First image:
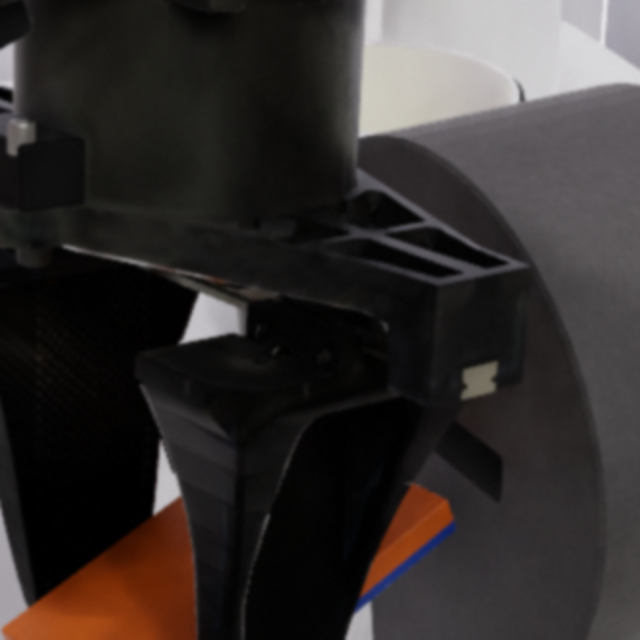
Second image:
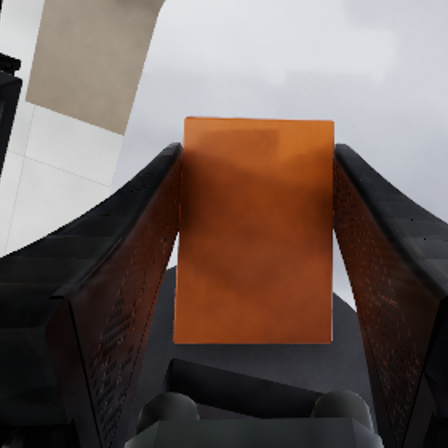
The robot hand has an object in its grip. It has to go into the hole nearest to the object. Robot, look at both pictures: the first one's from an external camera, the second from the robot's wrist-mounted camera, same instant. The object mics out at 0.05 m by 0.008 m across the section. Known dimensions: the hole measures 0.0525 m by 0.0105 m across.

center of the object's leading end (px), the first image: (367, 471)
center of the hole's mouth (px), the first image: (424, 420)
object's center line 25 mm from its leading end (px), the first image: (271, 547)
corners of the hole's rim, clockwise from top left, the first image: (354, 341), (503, 457), (500, 505), (353, 386)
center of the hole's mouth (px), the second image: (246, 394)
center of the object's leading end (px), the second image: (253, 336)
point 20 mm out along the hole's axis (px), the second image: (257, 342)
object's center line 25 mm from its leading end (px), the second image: (255, 255)
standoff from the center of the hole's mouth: 13.8 mm
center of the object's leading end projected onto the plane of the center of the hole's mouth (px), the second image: (246, 369)
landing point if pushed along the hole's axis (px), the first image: (426, 452)
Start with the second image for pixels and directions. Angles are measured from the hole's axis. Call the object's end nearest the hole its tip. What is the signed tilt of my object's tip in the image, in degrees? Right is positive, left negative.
11°
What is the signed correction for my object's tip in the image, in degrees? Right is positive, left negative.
-11°
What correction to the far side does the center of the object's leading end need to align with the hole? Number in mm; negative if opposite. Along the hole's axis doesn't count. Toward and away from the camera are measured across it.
-6.7
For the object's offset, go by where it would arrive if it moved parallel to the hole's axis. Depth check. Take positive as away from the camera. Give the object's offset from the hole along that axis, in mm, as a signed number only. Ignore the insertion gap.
+6.7
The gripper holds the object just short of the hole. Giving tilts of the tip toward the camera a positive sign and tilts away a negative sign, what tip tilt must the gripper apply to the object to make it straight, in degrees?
-15°
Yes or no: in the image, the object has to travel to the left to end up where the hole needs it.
No
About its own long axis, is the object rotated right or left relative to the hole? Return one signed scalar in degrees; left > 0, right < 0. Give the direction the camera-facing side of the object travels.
-5
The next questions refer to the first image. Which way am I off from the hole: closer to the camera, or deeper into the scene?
Deeper into the scene.
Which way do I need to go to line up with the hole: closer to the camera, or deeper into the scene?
Closer to the camera.
